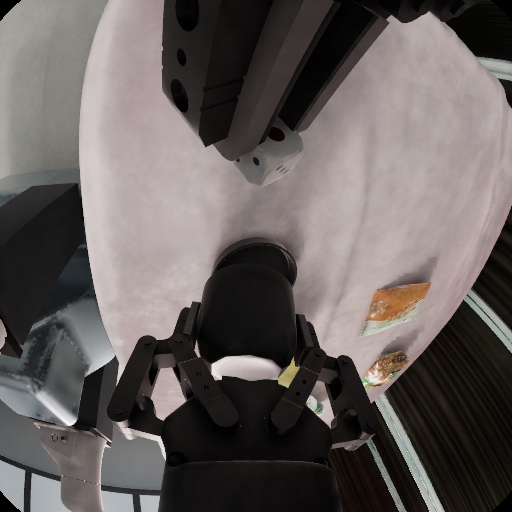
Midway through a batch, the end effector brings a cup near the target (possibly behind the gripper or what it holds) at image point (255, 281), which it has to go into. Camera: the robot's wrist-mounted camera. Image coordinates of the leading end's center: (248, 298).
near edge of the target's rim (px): (244, 247)
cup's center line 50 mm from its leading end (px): (246, 349)
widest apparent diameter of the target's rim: 83 px
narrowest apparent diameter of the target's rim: 63 px
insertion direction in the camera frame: [-0.23, -0.53, 0.81]
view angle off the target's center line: 41°
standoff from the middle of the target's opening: 25.0 mm
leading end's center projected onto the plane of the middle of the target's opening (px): (242, 280)
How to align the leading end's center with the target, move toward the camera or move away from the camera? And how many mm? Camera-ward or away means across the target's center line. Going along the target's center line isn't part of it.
away, 6.8 mm
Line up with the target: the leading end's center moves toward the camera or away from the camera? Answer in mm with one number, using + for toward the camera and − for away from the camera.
-6.8
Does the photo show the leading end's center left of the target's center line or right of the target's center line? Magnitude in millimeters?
left, 11.2 mm
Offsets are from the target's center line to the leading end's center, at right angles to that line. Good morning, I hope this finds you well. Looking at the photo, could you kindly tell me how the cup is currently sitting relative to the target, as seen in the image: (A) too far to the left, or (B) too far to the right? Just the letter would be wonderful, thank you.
A
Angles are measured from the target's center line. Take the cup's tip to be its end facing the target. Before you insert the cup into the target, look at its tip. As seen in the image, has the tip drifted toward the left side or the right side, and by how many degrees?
The right side, 14 degrees
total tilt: 14°
